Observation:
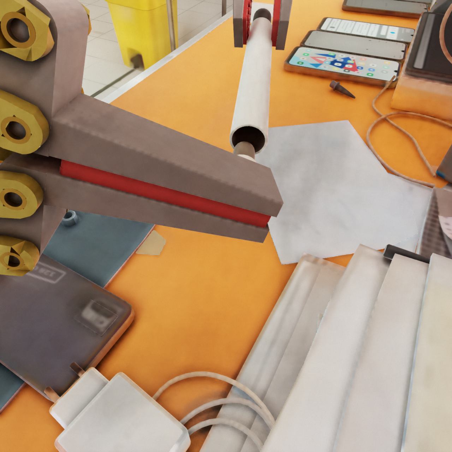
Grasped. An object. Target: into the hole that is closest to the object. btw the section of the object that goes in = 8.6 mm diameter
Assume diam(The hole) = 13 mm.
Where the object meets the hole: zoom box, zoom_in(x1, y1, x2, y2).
zoom_in(190, 80, 290, 180)
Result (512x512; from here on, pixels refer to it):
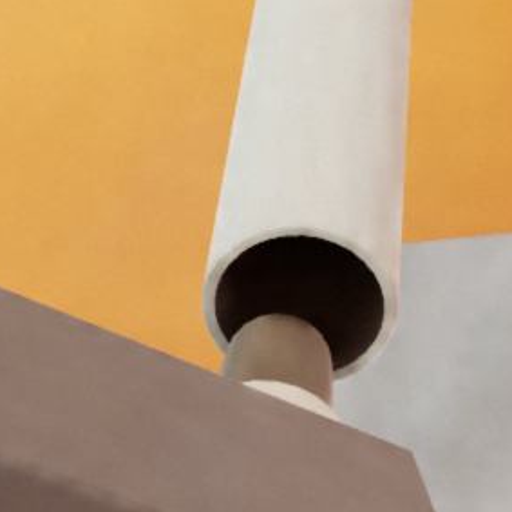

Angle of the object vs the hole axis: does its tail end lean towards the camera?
Yes

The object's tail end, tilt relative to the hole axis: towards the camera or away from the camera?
Towards

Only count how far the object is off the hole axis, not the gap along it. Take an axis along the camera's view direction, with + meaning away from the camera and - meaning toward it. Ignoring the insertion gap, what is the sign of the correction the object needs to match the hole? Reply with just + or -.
-

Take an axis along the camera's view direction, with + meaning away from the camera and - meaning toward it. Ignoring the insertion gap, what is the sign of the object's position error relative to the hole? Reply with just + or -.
+
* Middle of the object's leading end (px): (278, 362)
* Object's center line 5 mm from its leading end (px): (274, 387)
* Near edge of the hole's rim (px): (308, 236)
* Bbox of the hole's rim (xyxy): [214, 236, 384, 378]
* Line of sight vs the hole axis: 36°
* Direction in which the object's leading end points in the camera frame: [0.10, -0.55, 0.83]
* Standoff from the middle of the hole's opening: 3 mm
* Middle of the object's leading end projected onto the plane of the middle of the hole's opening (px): (281, 342)
